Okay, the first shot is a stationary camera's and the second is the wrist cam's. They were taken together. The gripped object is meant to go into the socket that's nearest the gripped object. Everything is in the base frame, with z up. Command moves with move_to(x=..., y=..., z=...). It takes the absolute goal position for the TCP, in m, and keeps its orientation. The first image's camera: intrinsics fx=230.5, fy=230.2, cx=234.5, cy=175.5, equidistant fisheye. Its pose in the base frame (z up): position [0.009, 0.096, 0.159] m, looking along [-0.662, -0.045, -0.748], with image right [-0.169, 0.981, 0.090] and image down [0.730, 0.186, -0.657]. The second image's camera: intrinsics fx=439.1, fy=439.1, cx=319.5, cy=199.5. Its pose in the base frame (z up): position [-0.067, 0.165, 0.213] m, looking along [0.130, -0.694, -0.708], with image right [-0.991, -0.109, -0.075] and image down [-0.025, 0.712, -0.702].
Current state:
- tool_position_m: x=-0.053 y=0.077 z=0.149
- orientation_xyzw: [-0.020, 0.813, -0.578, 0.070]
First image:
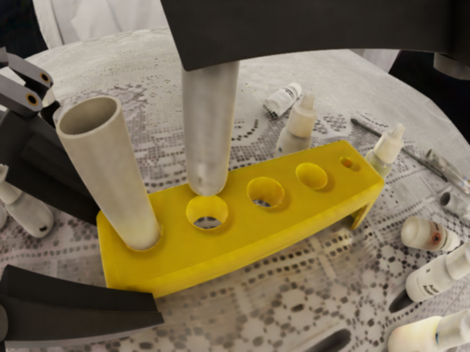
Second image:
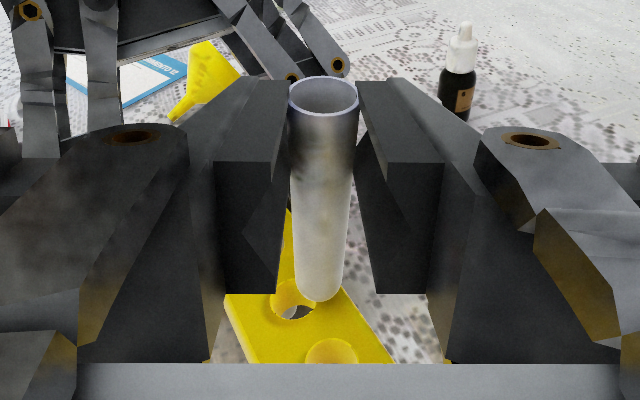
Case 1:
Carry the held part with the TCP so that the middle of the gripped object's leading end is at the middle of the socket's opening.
move_to(x=-0.044, y=0.079, z=0.145)
